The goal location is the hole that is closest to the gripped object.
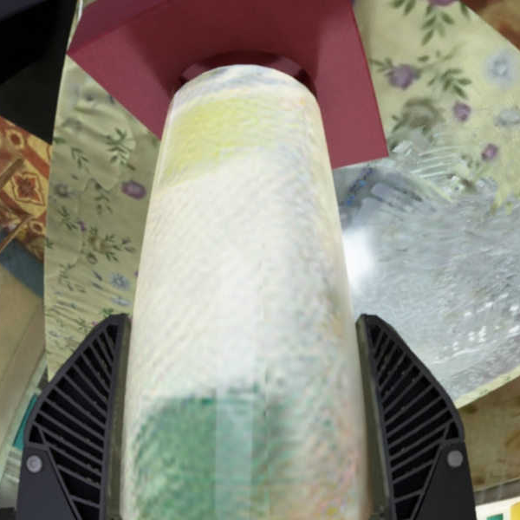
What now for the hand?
Shift the gripped object 5.5 mm away from the camera. Then push it straight in.
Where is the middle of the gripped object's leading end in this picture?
[243, 116]
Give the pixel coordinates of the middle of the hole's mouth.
[244, 104]
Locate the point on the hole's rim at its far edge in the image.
[245, 146]
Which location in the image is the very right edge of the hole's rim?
[317, 103]
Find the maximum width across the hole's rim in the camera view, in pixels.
146
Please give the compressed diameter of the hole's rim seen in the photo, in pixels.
96
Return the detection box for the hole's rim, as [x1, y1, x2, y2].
[171, 50, 316, 146]
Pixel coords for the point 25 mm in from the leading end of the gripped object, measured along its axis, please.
[243, 172]
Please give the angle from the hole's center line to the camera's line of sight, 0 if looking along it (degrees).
49
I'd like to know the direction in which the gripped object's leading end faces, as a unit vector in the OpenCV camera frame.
[-0.02, -0.91, 0.41]
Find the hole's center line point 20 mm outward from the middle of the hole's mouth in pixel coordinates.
[245, 145]
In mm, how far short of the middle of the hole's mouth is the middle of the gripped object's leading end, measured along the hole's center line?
10.4 mm
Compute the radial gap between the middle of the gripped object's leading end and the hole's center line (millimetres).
5.5
